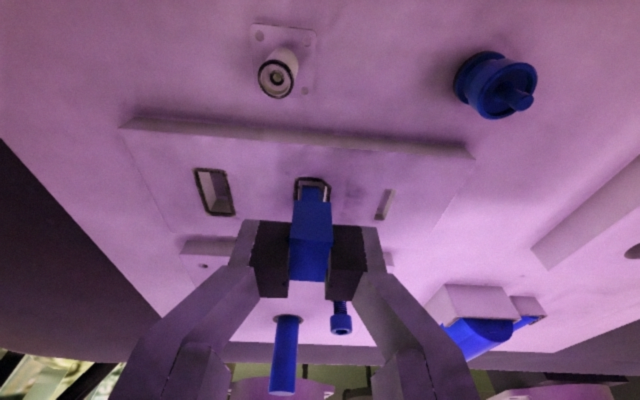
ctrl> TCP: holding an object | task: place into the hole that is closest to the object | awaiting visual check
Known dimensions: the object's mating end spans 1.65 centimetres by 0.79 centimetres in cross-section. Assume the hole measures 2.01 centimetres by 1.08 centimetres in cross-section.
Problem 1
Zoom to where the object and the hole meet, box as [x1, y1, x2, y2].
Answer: [250, 130, 400, 280]
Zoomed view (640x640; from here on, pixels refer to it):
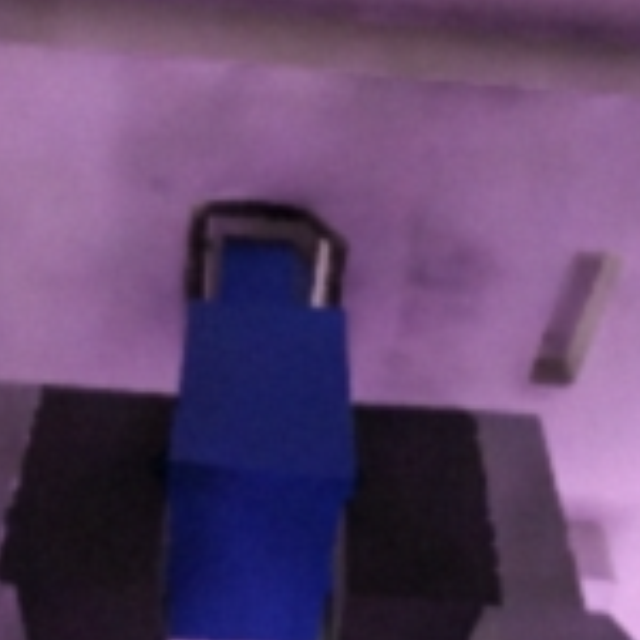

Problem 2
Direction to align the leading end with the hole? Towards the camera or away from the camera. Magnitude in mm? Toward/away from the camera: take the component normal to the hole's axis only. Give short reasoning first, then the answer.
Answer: Leading end at [261, 309], hole at [262, 306]
Gap along the axis ≈ 2.4 mm
Pushed straight in, it lands at [262, 291]
Its miss has a component of 14.5 px towards the camera
Scale that way ≈ 8.16 px/mm
Offset = 14.5 / 8.16 = 1.8 mm
=> 1.8 mm away

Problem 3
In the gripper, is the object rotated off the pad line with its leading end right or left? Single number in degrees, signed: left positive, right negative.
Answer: 0

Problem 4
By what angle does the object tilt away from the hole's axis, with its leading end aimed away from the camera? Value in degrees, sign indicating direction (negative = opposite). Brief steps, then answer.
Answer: If it were straight, the object would be seen about 43° from end-on
It's seen about 43° from end-on
Its tail end leans 43 - 43 = 0°
=> 0

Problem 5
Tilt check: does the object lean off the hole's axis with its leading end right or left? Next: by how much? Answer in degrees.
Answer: 0°

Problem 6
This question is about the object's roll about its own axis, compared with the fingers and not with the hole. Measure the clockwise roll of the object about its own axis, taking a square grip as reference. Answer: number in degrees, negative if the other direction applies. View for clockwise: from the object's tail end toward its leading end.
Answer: 1

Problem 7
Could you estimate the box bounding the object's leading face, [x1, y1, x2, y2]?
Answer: [213, 235, 311, 373]

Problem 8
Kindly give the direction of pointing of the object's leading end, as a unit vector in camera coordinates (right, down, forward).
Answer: [0.00, -0.67, 0.74]

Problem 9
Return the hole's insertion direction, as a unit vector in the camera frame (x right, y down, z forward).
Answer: [0.00, -0.67, 0.74]

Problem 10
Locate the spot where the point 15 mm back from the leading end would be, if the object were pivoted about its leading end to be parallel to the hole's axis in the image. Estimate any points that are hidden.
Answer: [254, 441]
